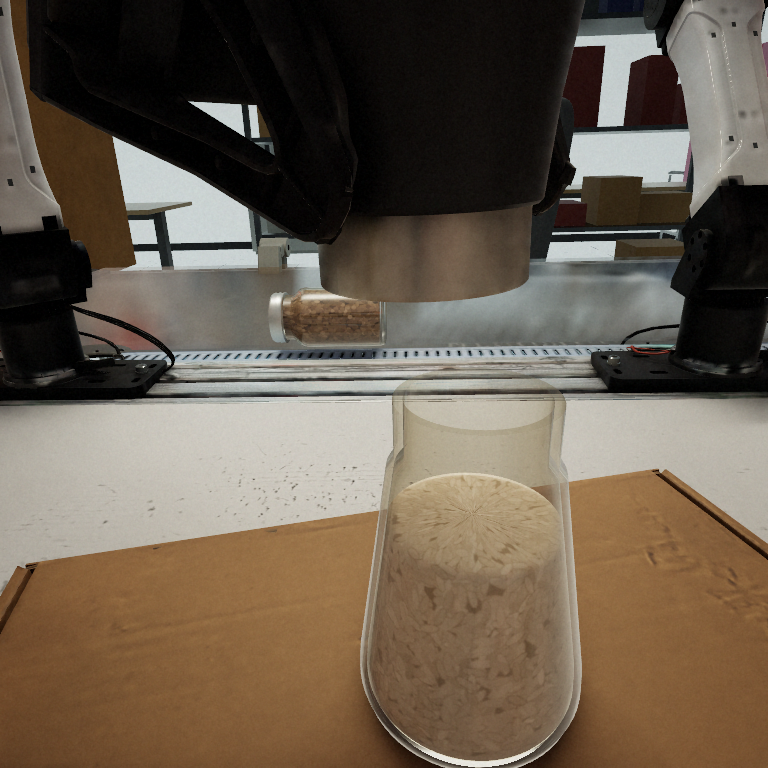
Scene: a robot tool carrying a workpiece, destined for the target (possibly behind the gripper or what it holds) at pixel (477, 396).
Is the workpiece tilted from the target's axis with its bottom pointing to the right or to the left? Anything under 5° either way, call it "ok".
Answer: ok
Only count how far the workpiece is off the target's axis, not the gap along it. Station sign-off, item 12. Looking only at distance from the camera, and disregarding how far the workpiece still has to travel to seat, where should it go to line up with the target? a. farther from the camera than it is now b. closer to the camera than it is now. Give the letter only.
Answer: b
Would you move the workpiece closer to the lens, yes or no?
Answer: Yes
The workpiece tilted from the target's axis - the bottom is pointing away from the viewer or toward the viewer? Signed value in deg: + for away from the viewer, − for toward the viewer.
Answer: 0
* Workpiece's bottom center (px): [423, 278]
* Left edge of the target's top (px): [391, 395]
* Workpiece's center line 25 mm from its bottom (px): [421, 161]
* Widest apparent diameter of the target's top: 176 px
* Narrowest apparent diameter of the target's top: 68 px
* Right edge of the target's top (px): [566, 398]
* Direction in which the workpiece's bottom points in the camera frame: [0.04, 0.93, 0.37]
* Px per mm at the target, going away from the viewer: 1.7
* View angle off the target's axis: 67°
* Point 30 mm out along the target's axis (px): [481, 268]
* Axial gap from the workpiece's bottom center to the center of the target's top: 26.7 mm
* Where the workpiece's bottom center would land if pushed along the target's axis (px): [423, 386]
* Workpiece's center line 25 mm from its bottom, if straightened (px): [423, 161]
